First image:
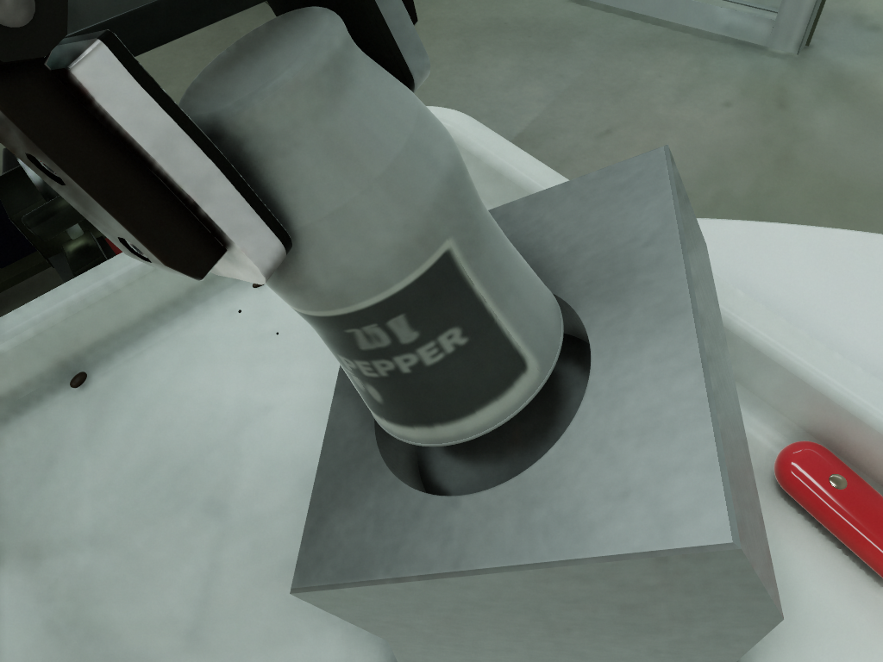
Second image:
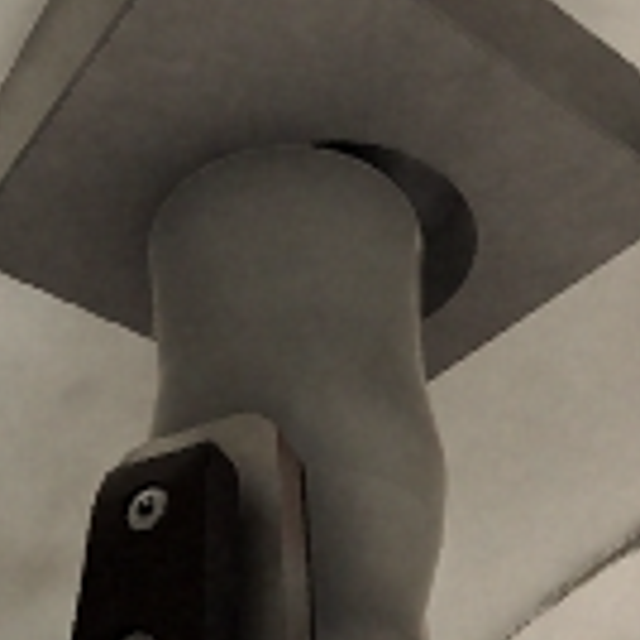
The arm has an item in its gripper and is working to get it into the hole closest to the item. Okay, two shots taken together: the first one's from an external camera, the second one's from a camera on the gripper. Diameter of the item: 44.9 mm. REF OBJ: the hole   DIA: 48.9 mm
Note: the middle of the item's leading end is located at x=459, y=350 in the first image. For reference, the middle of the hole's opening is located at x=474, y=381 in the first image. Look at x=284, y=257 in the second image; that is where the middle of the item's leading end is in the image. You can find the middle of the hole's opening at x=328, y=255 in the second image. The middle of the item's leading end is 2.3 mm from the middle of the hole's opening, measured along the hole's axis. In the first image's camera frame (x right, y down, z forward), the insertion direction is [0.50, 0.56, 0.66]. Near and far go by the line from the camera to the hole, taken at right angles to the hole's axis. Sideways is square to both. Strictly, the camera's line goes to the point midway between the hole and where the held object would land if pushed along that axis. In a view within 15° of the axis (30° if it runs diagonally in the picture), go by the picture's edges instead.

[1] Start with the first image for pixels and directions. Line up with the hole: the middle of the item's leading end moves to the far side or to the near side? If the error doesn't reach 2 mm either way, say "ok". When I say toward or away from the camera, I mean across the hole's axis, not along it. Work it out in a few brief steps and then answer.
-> The first image: leading end at x=459, y=350, hole at x=474, y=381
The second image: leading end at x=284, y=257, hole at x=328, y=255
Let g be the gap along the axis, d the offset away from the first image's camera, and s the offset to the right in the first image
s ≈ 1.9 mm
In the first image it looks 6.9 mm out along the axis: 0.7 g + 0.72 d - 0.01 s = 6.9
In the second image it looks -7.2 mm across the axis (right is positive): -1.0 d + 0.08 s = -7.2
Solving: g = 2.3 mm, d = 7.4 mm
Answer: Near side

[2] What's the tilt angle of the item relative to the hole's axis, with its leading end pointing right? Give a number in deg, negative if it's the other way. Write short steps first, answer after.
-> Leading end at x=459, y=350
50 mm back along its center line: x=327, y=168
If it were straight, that would be at x=308, y=180
The difference has a component of 22.5 px right
At about 6.25 px/mm, that's 22.5 / 6.25 = 3.6 mm
Its back end leans asin(3.6 / 50) = 4° that way, so its leading end points left
Answer: -4
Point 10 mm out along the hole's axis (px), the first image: x=450, y=355
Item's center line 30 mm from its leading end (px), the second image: x=290, y=402
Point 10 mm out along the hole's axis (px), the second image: x=331, y=300
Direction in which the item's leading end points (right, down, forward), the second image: [0.01, -0.66, 0.75]
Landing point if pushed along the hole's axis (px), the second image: x=284, y=247
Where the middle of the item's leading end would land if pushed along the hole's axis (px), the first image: x=464, y=356

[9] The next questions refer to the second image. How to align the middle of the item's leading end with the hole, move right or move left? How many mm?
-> Right, 7.3 mm

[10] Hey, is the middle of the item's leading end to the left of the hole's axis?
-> Yes
